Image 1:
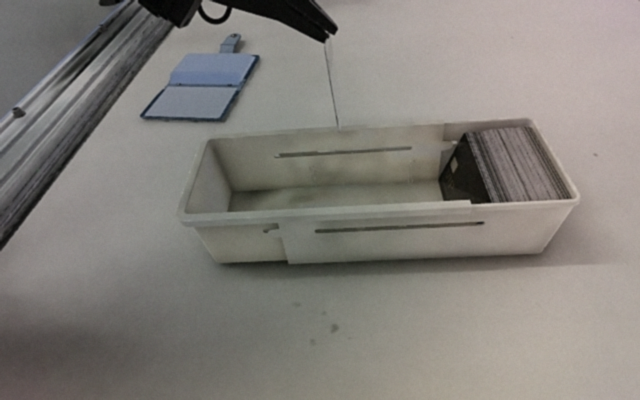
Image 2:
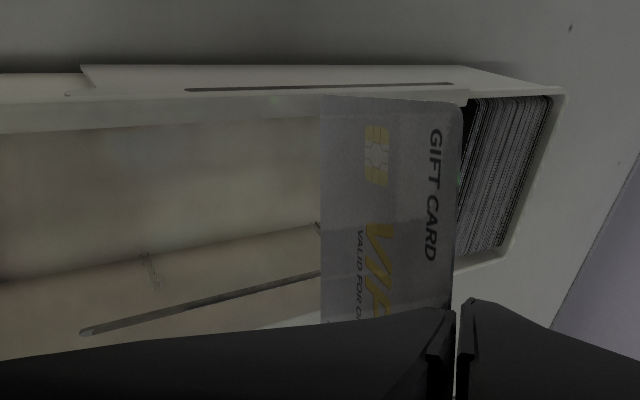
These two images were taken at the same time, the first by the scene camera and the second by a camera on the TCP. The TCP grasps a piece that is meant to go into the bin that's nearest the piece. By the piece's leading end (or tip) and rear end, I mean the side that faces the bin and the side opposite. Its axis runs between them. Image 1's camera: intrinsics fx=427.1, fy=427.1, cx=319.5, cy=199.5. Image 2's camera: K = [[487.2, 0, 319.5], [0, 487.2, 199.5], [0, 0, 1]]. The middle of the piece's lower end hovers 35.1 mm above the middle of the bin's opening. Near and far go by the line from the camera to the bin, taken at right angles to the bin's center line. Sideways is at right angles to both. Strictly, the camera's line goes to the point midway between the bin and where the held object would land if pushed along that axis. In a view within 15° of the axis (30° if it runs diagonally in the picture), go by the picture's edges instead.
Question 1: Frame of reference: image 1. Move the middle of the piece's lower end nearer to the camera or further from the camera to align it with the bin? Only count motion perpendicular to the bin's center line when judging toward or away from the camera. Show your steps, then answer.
Image 1: leading end at [340, 113], bin at [370, 164]
Image 2: leading end at [321, 248], bin at [313, 224]
Let g be the gap along the axis, d the offset away from image 1's camera, and s the offset to the right in image 1
s ≈ -20.5 mm
In image 1 it looks 36.8 mm out along the axis: 0.76 g + 0.64 d + 0.03 s = 36.8
In image 2 it looks 6.4 mm out along the axis: 0.71 g - 0.5 d + 0.5 s = 6.4
Solving: g = 35.2 mm, d = 16.7 mm
So: nearer

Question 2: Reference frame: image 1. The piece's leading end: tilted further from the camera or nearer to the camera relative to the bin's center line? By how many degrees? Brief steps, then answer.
Leading end at [340, 113]
30 mm back along its center line: [333, 72]
If it were straight, that would be at [337, 75]
The difference has a component of 6.0 px further from the camera
At about 0.73 px/mm, that's 6.0 / 0.73 = 8.2 mm
Its rear end leans asin(8.2 / 30) = 16° that way, so its leading end points nearer to the camera
So: 16° nearer

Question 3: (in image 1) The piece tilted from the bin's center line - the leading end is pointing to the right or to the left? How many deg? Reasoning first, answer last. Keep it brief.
Leading end at [340, 113]
30 mm back along its center line: [333, 72]
If it were straight, that would be at [337, 75]
The difference has a component of 4.8 px to the left
At about 1.47 px/mm, that's 4.8 / 1.47 = 3.3 mm
Its rear end leans asin(3.3 / 30) = 6° that way, so its leading end points to the right
So: 6° right
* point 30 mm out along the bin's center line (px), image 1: [370, 131]
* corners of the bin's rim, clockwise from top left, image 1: [210, 138], [531, 117], [580, 198], [183, 218]
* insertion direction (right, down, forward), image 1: [0.09, 0.71, 0.70]
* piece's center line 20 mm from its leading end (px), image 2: [356, 272]
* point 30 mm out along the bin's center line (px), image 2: [358, 270]
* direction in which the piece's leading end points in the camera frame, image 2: [-0.43, -0.22, 0.87]
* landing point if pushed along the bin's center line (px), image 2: [268, 192]
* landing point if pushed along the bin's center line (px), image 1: [342, 152]

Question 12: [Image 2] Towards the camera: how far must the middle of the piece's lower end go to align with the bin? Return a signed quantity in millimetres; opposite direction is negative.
-25.9

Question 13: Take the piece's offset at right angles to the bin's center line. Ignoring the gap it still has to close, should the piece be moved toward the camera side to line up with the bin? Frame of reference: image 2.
No
